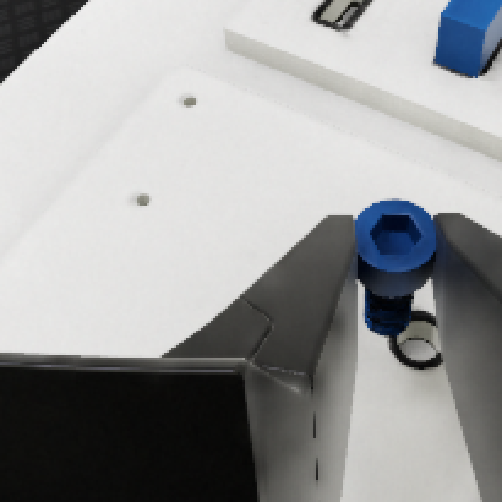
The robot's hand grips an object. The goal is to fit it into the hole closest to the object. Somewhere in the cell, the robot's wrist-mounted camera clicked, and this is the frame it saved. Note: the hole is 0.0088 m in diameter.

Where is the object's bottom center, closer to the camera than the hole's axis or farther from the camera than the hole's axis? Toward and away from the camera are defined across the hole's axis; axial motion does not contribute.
Closer

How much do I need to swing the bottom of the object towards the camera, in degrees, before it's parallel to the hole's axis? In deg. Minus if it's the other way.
0

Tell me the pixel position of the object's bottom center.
[386, 317]

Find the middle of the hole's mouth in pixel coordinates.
[420, 339]

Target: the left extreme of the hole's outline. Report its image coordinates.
[397, 336]

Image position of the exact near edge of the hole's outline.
[417, 360]

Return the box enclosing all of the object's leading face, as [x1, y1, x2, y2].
[363, 296, 410, 338]

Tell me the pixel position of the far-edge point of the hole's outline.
[423, 319]

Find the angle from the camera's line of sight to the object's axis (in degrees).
25

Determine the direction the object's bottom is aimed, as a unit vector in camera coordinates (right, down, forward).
[0.00, 0.60, 0.80]

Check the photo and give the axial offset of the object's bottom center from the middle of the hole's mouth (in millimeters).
15.0

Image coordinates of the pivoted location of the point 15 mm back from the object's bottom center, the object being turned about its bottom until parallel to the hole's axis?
[391, 276]

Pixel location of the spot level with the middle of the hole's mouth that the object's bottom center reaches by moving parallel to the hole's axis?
[383, 351]
